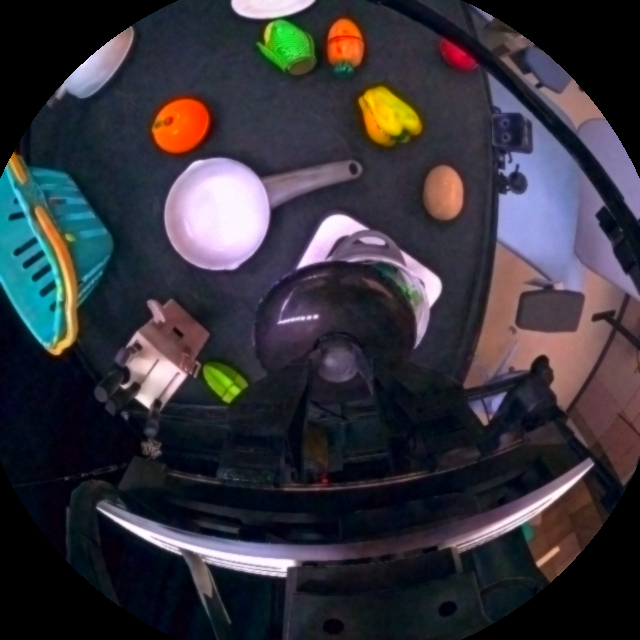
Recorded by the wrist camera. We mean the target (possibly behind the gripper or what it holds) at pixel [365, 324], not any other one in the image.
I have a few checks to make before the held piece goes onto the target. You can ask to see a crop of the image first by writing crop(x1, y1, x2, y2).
crop(40, 160, 420, 540)
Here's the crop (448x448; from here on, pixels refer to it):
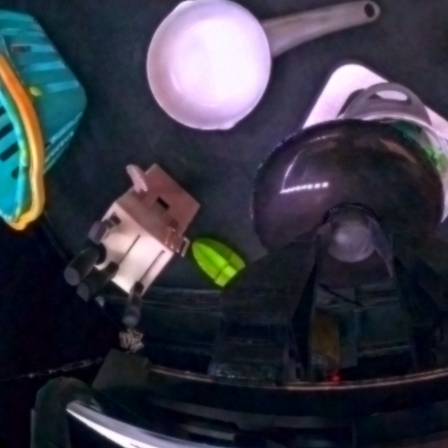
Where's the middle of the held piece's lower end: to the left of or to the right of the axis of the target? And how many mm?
25.8 mm left
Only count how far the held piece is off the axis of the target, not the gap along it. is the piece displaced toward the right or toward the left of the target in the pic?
toward the left
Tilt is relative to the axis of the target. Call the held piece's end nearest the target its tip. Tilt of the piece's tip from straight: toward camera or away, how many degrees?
Away, 2.0°
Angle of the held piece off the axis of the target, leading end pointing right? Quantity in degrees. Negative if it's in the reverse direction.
0.7
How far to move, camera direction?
14.8 mm away from the camera.
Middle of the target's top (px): (384, 193)
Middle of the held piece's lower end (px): (347, 214)
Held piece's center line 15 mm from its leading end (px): (349, 230)
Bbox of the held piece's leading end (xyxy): [252, 119, 441, 281]
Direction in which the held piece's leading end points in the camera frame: [0.01, -0.48, 0.88]
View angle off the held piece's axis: 34.4°
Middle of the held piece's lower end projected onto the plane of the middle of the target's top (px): (344, 184)
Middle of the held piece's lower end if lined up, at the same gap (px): (394, 224)
